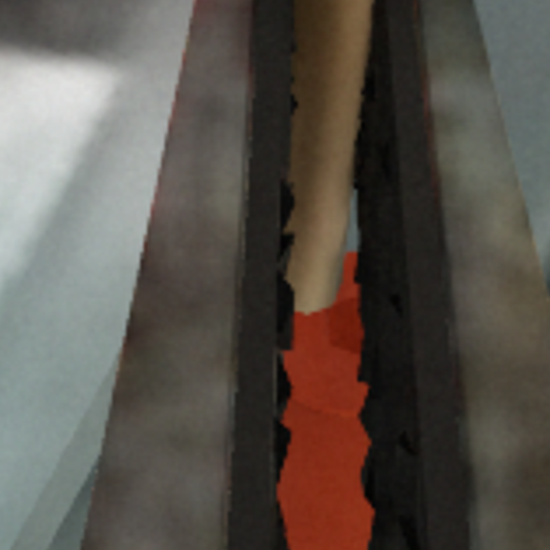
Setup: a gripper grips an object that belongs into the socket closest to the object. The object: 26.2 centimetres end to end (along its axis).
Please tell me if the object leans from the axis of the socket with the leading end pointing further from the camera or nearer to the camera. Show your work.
If it were straight, the object would be seen about 45° from end-on
It's seen about 34° from end-on
Its tail end leans 45 - 34 = 11° nearer to the camera, so its leading end points further from the camera
=> Further
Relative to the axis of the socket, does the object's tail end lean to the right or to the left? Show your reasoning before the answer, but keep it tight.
Leading end at [305, 290]
30 mm back along its center line: [326, 72]
If it were straight, that would be at [307, 28]
The difference has a component of 20.8 px to the right
At about 12.08 px/mm, that's 20.8 / 12.08 = 1.7 mm
Its tail end leans asin(1.7 / 30) = 3° that way, so its leading end points to the left
=> Right
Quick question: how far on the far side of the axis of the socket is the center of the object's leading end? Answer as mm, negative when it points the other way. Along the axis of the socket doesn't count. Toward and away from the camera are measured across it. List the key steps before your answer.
Leading end at [305, 290], socket at [356, 324]
Gap along the axis ≈ 11.5 mm
Pushed straight in, it lands at [305, 374]
Its miss has a component of 51.4 px nearer to the camera
Scale that way ≈ 7.67 px/mm
Offset = 51.4 / 7.67 = 6.7 mm
=> -6.7
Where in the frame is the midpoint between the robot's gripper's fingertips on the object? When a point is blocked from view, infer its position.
[325, 45]
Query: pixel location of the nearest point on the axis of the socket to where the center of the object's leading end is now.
[359, 242]
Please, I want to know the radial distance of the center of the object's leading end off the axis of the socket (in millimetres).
8.5
